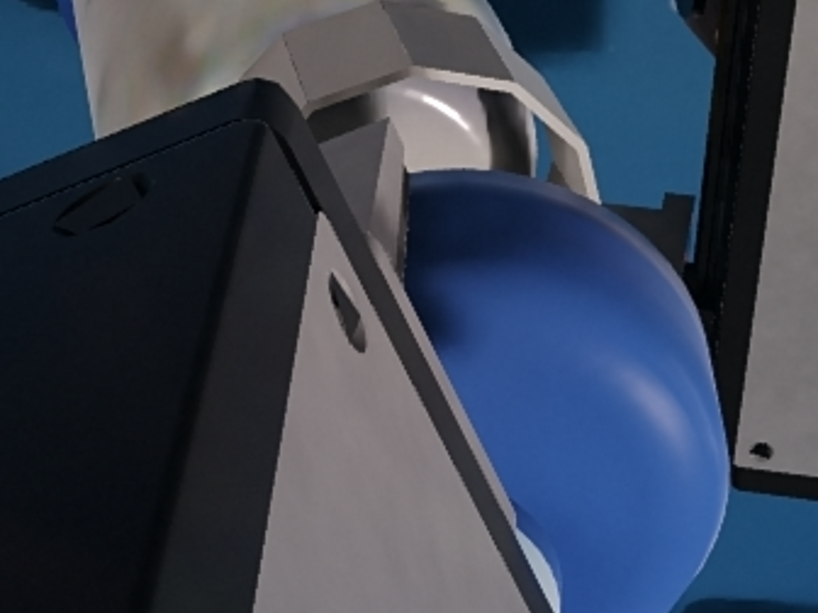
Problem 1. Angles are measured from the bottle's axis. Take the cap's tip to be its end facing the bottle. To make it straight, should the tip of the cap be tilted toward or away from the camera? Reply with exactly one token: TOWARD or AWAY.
TOWARD
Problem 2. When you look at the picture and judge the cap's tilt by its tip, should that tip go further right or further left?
The tip should go further left.
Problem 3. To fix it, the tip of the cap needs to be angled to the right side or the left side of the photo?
It needs to be angled to the left side.
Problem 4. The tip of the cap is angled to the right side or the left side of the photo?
It is angled to the right side.
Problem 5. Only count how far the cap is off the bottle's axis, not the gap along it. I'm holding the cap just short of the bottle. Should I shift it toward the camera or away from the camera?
I should shift it toward the camera.
